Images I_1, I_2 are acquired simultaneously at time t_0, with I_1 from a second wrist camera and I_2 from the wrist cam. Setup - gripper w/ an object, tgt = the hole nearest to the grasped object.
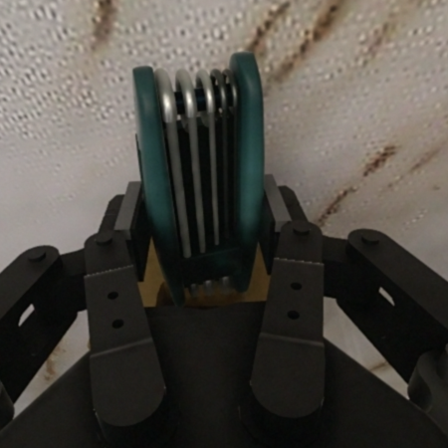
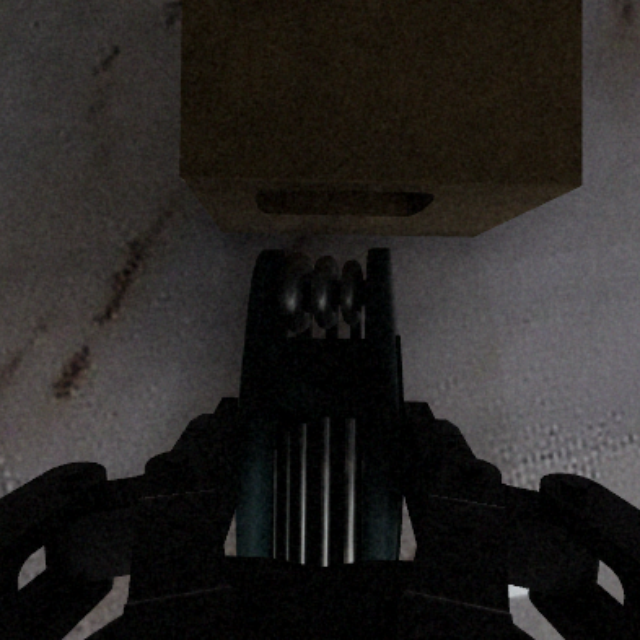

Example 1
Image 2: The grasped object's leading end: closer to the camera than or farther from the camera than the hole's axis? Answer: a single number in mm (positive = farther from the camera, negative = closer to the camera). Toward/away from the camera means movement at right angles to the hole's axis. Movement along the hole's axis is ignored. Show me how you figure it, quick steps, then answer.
Image 2: leading end at (325, 249), hole at (342, 204)
Image 1: leading end at (208, 289), hole at (200, 304)
Let g be the gap along the axis, d the offset away from image 2's camera, and s the offset to the right in image 2
s ≈ -4.3 mm
In image 2 it looks 11.7 mm out along the axis: 0.98 g + 0.21 d = 11.7
In image 1 it looks 6.6 mm out along the axis: 0.54 g + 0.84 d + 0.04 s = 6.6
Solving: g = 11.8 mm, d = 0.4 mm
So: +0.4
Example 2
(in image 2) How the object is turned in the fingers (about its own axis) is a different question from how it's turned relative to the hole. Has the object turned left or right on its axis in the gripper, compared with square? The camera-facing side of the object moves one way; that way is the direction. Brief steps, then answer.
Across its leading end, its midline runs from (263, 250) to (390, 248)
Square in the fingers, that would run from (260, 248) to (390, 250)
So it's rolled about 12° left
So: Left
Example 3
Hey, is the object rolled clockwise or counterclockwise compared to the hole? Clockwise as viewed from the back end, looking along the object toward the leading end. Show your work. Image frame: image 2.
Across its leading end, its midline runs from (263, 250) to (390, 248)
Matched to the hole, that would run from (260, 247) to (389, 251)
So it's rolled about 16° counterclockwise
So: Counterclockwise
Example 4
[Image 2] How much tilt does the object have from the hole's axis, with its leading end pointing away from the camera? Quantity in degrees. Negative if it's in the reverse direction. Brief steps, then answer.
If it were straight, the object would be seen about 82° from end-on
It's seen about 82° from end-on
Its back end leans 82 - 82 = 0°
So: 0
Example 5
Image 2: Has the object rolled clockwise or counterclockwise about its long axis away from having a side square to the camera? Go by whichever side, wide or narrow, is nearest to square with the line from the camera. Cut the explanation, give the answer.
Counterclockwise
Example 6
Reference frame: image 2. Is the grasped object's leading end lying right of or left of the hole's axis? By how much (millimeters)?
4.3 mm left
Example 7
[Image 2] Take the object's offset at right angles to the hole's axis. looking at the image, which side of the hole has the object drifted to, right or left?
left
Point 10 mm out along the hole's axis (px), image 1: (199, 293)
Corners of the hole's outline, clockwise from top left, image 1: (159, 280), (244, 280), (247, 331), (152, 330)
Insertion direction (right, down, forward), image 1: [0.05, 0.69, 0.72]
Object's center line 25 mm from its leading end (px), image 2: (323, 343)
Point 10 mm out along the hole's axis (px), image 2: (341, 242)
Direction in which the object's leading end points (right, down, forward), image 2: [0.02, -1.00, 0.03]
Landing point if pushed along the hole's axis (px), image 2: (325, 204)
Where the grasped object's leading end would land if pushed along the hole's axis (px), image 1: (209, 303)
